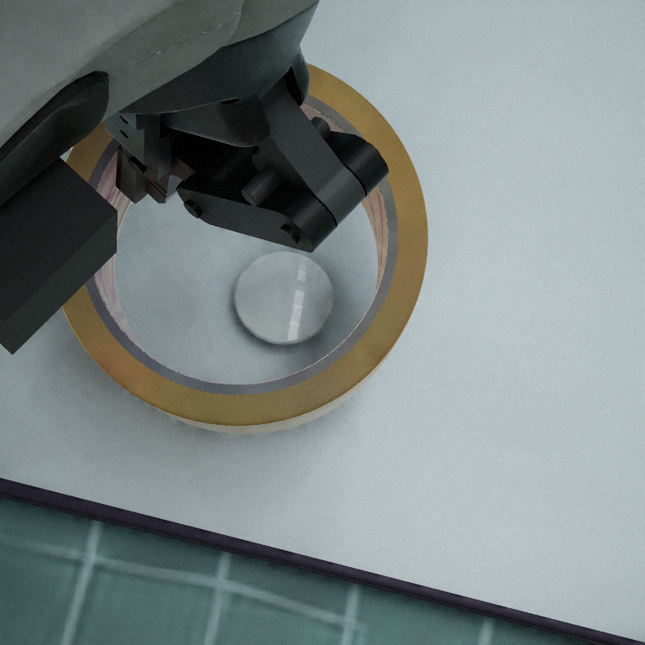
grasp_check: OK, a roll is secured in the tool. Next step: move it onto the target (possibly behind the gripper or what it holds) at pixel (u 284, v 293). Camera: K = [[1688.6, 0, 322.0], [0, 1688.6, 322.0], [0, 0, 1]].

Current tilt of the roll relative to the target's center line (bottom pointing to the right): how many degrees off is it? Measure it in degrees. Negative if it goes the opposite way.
2

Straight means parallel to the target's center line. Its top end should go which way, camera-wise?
Away from the camera.

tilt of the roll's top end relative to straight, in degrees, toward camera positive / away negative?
+15°

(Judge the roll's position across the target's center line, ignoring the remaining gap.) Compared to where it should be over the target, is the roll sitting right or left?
left

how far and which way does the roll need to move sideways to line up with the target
12 mm right

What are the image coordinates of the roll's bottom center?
(246, 265)

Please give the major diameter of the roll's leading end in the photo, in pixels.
336

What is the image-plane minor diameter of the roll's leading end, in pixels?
331

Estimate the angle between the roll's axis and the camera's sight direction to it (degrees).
8

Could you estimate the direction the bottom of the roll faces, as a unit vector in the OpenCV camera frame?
[-0.01, 0.10, 0.99]

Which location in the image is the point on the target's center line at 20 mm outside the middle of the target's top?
(286, 267)

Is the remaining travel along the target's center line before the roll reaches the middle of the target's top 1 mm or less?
No

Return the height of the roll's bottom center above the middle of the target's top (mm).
20

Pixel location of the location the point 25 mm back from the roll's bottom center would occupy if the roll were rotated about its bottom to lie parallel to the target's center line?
(247, 230)

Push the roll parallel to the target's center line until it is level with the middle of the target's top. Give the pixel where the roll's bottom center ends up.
(245, 292)
